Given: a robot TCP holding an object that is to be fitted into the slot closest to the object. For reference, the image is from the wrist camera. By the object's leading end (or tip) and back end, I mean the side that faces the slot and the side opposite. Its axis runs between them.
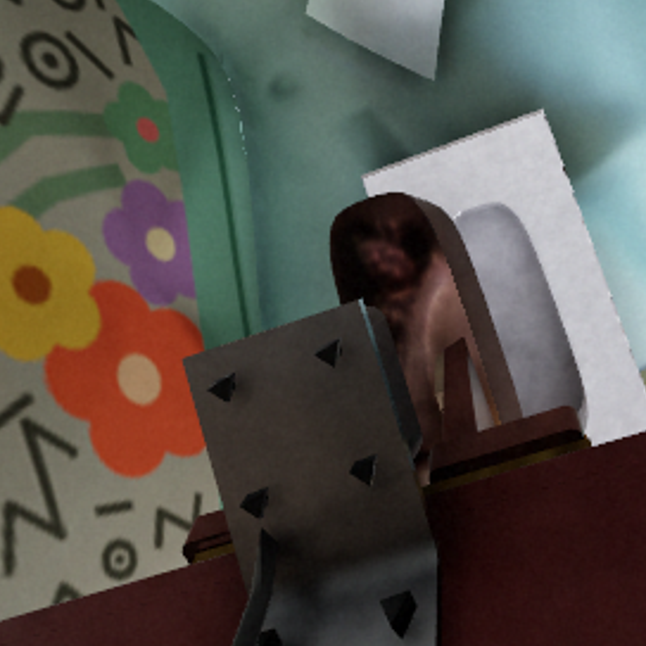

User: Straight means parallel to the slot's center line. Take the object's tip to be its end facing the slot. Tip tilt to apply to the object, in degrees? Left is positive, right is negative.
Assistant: +4°

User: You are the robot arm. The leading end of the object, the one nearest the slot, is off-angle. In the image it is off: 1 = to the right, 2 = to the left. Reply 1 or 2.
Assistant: 1

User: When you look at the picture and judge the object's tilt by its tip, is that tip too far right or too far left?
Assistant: The tip is too far right.

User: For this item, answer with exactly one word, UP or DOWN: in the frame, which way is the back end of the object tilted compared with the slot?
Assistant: UP

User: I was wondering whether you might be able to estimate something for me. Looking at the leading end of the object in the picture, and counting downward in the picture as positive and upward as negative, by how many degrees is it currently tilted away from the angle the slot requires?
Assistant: +6°

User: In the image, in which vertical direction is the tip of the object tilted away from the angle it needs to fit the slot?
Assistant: Down

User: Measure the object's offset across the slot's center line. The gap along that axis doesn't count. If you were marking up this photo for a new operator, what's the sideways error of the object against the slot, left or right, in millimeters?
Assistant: Left, 18 mm

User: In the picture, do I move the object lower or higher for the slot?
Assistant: Move it lower in the picture.

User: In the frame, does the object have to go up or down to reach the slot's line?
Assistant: It has to go down in the frame.
